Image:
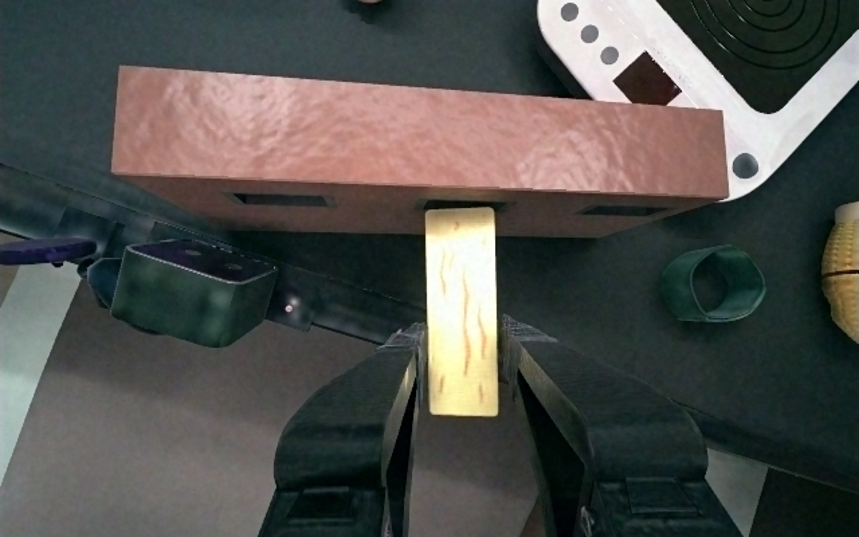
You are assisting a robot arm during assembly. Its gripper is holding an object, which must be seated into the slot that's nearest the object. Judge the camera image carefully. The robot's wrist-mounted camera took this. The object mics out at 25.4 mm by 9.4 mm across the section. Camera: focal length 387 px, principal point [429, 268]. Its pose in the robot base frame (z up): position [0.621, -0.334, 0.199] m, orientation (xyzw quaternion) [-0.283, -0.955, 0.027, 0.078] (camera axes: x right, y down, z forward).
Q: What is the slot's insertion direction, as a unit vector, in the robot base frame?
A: [-0.55, -0.84, 0.00]

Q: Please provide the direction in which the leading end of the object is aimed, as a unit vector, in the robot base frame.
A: [-0.52, -0.85, 0.09]

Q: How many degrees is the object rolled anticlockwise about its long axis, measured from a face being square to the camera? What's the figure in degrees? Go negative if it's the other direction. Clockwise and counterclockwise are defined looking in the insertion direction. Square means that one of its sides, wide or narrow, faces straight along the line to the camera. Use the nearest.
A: 3.4

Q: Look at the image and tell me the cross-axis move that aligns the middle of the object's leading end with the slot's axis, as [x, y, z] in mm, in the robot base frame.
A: [-1.2, 0.8, 0.6]

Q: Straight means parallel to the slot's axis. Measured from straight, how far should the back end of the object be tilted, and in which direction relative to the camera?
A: 5.3°, toward the camera

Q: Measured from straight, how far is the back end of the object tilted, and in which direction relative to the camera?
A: 5.3°, away from the camera

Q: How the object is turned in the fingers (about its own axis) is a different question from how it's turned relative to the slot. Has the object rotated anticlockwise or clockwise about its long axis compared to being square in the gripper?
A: anticlockwise

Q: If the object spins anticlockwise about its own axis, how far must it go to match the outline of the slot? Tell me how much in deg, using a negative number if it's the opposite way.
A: -16.1
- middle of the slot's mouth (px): [463, 206]
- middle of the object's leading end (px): [459, 210]
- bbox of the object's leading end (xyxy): [424, 206, 494, 213]
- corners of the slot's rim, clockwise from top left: [427, 200], [507, 202], [496, 211], [422, 209]
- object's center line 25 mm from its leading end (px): [461, 276]
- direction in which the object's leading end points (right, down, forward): [-0.02, -1.00, 0.01]
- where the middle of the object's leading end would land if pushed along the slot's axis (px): [459, 206]
